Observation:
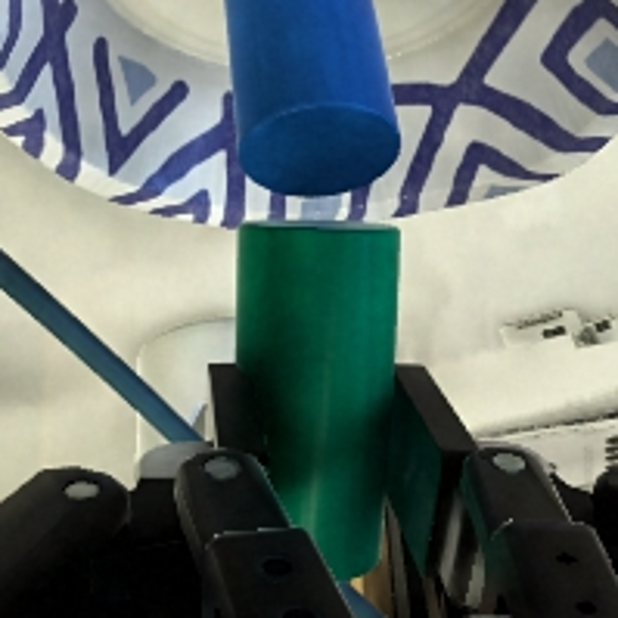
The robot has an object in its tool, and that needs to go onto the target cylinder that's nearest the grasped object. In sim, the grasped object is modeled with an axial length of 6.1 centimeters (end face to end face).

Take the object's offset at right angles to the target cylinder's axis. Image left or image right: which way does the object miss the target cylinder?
Image left
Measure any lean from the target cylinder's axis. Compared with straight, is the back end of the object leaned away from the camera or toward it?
Away from the camera
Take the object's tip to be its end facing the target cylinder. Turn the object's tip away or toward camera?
away
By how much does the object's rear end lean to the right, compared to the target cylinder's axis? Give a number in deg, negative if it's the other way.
-8
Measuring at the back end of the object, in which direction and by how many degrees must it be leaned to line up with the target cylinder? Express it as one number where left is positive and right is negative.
-8°
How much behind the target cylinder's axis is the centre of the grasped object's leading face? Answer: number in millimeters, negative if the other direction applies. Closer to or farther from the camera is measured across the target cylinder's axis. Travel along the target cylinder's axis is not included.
1.7
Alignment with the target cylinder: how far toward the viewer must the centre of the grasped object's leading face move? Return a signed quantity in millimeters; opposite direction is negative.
1.7
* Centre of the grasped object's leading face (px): [318, 223]
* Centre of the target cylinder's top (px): [320, 156]
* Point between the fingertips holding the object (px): [309, 414]
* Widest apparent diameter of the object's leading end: 164 px
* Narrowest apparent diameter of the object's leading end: 9 px
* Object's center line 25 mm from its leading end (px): [314, 366]
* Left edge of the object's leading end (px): [237, 221]
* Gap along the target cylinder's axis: 12.5 mm
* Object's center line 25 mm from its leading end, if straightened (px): [332, 357]
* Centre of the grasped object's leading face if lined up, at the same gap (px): [327, 217]
